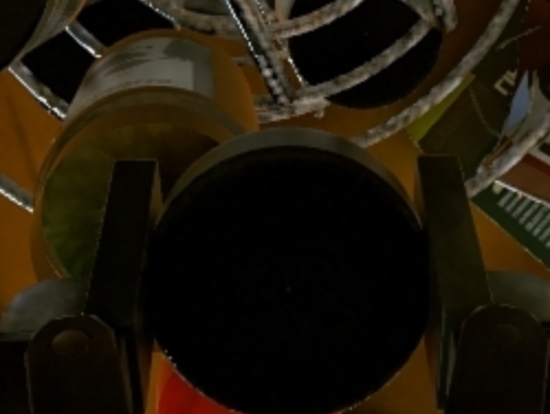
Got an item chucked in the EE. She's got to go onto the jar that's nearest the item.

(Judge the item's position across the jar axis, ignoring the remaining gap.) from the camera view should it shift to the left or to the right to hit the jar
to the left

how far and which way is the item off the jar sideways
22.4 mm right

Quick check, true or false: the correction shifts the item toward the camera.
True

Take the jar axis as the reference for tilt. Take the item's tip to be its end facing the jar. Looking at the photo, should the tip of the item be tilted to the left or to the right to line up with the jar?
To the left.
